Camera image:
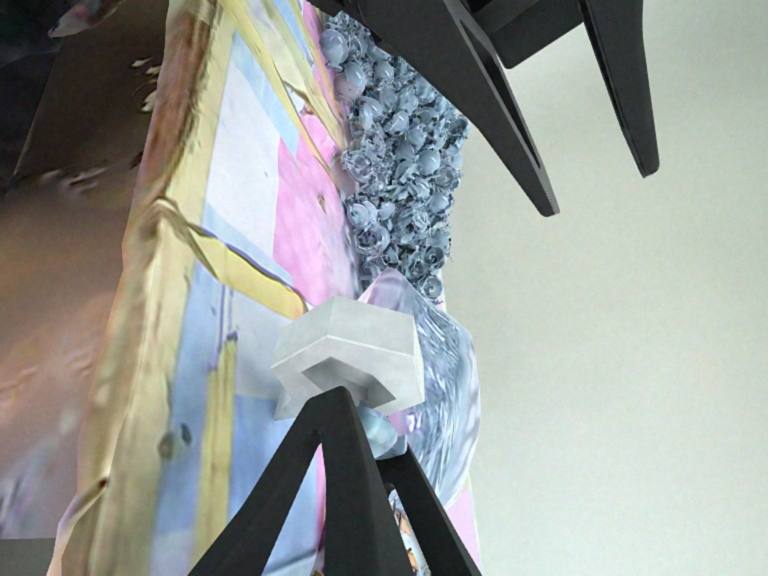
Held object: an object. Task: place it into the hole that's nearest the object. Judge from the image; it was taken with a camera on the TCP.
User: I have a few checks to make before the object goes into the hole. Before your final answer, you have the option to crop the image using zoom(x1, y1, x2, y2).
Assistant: zoom(250, 270, 470, 490)
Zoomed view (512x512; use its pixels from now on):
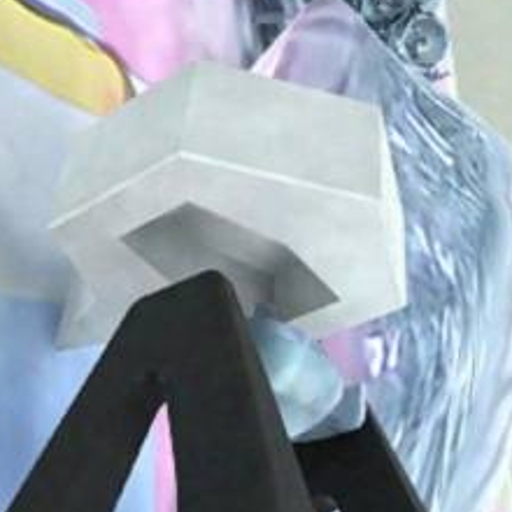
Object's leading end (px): [263, 308]
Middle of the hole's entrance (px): [233, 270]
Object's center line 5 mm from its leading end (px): [259, 339]
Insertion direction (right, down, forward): [0.04, -0.70, 0.71]
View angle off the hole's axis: 59°
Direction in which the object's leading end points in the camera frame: [0.08, -0.67, 0.74]
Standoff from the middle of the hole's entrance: 7 mm
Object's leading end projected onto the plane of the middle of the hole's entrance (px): [267, 265]
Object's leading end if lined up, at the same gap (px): [228, 312]
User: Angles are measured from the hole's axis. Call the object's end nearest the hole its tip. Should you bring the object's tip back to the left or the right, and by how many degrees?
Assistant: The left, 2°
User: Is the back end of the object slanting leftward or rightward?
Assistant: It slants leftward.
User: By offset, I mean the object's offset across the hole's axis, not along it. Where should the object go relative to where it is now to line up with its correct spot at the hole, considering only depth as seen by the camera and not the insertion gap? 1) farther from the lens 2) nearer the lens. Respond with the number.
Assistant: 1
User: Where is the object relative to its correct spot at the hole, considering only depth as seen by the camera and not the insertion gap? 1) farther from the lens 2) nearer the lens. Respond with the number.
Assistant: 2
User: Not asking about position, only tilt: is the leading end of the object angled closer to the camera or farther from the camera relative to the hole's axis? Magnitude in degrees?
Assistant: 2° farther
